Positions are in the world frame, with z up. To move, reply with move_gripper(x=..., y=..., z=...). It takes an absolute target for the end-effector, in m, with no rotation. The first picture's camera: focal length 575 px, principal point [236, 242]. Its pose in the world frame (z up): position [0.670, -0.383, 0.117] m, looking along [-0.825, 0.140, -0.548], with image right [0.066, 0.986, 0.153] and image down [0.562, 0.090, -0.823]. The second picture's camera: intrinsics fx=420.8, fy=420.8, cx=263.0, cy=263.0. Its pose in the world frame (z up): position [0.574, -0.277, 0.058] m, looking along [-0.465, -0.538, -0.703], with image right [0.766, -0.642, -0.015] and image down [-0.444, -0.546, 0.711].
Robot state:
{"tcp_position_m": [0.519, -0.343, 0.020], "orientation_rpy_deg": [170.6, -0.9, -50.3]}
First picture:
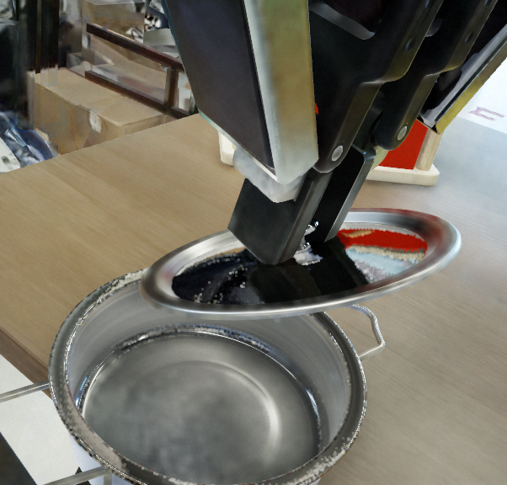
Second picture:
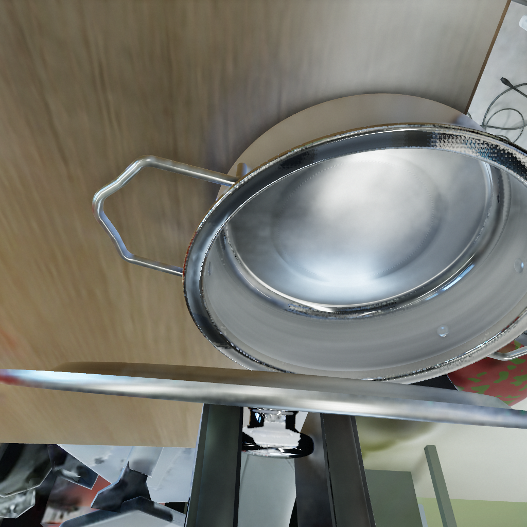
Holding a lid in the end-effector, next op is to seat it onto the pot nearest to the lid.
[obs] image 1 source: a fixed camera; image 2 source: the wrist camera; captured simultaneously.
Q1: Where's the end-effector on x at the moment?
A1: 0.519
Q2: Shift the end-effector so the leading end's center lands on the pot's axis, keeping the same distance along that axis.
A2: move_gripper(x=0.533, y=-0.366, z=0.020)
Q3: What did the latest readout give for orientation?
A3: [170.6, -0.9, -50.3]
